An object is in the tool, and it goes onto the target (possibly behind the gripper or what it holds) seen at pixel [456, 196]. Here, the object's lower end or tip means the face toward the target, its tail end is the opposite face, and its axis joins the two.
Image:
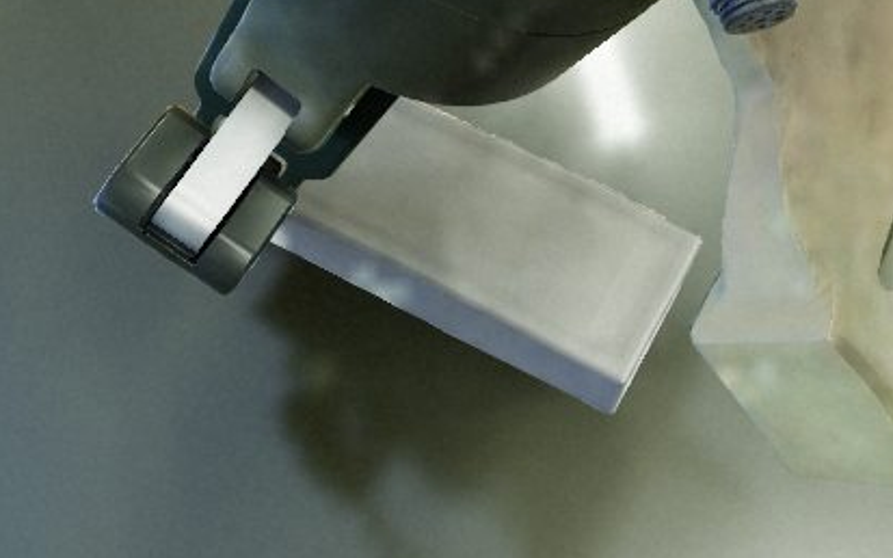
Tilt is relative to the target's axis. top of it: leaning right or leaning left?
left
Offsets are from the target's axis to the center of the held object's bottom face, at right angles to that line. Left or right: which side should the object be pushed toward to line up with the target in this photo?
right
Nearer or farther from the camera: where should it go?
farther
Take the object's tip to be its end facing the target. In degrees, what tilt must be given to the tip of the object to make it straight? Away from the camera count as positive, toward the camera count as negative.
+4°
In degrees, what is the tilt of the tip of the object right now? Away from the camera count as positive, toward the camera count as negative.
-4°
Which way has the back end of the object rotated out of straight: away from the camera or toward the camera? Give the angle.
Away from the camera, 4°
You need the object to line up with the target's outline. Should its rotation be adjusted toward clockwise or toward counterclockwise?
It should be adjusted toward counterclockwise.
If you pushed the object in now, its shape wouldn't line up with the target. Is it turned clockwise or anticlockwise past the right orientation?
It's turned clockwise past it.
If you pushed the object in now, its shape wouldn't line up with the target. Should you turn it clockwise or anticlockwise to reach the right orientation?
Turn it anticlockwise.
